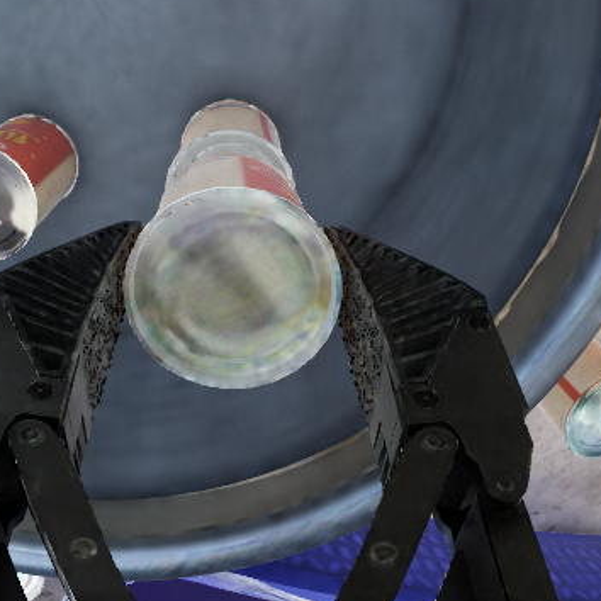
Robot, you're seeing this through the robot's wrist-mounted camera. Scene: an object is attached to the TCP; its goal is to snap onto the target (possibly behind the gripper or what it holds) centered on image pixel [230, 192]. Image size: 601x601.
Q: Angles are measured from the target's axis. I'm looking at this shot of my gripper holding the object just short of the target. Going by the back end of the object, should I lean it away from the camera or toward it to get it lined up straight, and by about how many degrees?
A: Away from the camera, 6°

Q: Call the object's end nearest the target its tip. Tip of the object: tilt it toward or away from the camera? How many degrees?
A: Toward, 6°

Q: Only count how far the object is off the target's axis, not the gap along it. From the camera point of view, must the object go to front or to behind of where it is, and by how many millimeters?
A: To front, 2 mm

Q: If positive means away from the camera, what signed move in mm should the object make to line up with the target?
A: -2 mm
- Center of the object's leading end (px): x=230, y=221
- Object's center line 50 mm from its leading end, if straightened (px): x=230, y=272
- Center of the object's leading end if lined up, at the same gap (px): x=229, y=215
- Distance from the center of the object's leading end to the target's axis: 2 mm
